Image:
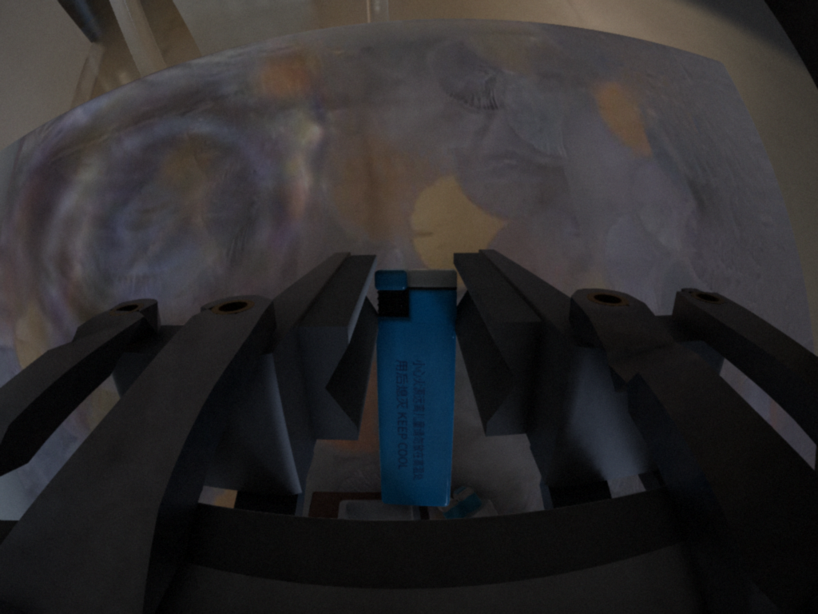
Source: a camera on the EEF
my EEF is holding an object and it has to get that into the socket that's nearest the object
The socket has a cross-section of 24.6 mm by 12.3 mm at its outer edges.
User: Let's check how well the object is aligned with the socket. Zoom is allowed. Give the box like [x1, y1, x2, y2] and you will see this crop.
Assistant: [250, 230, 580, 560]
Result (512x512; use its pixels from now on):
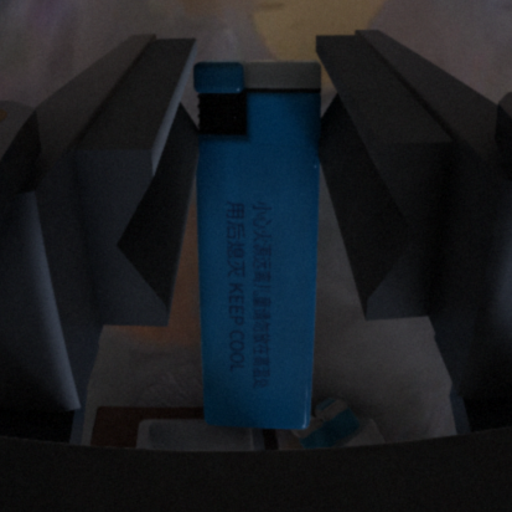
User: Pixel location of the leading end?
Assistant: x=258, y=416
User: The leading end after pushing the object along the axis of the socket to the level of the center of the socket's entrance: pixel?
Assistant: x=257, y=442
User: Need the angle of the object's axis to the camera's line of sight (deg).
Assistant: 53°
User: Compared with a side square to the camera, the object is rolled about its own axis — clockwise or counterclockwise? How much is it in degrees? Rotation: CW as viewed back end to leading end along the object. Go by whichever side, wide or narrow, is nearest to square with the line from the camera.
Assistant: clockwise, 4°
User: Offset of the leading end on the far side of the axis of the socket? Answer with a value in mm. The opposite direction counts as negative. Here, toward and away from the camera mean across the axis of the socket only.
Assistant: -1.2
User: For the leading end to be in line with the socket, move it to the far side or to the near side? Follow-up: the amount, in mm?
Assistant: far side, 1.2 mm
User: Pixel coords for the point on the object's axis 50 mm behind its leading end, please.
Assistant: x=258, y=208
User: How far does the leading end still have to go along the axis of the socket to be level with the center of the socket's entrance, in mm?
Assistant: 8.4 mm
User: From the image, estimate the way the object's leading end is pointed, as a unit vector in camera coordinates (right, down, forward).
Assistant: [0.00, 0.99, 0.15]
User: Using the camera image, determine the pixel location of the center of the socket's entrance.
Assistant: x=200, y=439
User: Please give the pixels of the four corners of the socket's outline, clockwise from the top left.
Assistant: x=149, y=422, x=250, y=420, x=254, y=455, x=146, y=457
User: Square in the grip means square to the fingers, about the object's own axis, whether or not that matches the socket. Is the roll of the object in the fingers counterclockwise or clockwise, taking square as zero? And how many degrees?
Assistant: clockwise, 5°
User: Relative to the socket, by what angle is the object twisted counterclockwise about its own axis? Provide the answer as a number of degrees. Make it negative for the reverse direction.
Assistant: -9
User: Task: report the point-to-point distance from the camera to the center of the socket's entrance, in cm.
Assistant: 14.7 cm
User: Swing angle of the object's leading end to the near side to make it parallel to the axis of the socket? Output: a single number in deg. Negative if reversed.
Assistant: -4
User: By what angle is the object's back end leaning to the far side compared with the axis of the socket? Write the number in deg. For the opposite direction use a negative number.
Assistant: 4
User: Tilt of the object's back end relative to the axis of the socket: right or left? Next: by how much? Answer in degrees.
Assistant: 0°
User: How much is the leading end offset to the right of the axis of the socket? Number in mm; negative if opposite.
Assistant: 13.4
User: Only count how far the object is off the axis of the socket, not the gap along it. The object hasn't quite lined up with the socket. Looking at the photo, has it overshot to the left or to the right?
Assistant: It has overshot to the right.
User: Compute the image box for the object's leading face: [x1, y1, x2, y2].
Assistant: [203, 400, 309, 432]
